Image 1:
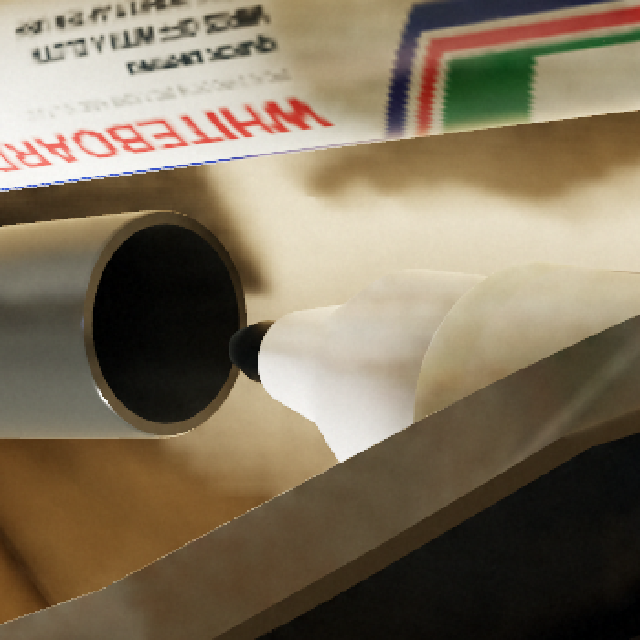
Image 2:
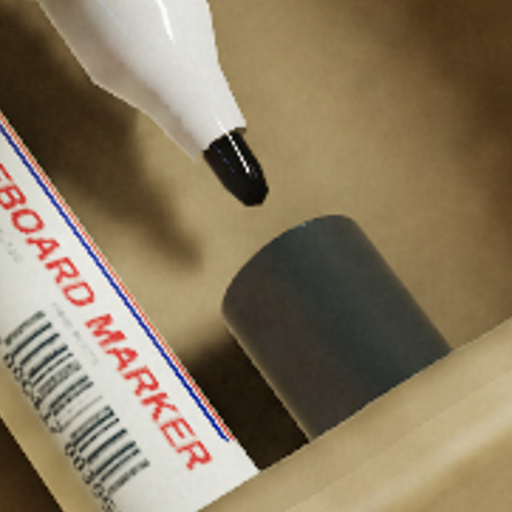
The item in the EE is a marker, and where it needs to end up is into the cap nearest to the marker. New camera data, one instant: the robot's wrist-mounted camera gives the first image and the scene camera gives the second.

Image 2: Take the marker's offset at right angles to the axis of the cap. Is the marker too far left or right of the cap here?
right
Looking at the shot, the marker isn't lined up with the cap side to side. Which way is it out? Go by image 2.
Right
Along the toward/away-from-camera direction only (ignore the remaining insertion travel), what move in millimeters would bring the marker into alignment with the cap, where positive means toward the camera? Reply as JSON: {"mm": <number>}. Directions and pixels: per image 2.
{"mm": -1}
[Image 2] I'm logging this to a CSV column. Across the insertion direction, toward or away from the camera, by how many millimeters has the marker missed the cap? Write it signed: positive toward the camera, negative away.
1
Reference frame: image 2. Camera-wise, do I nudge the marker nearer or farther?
farther
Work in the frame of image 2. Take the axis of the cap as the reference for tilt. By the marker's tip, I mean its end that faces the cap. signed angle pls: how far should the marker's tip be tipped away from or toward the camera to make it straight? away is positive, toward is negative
-15°
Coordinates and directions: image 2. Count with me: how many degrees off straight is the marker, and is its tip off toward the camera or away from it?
15 degrees, away from the camera.
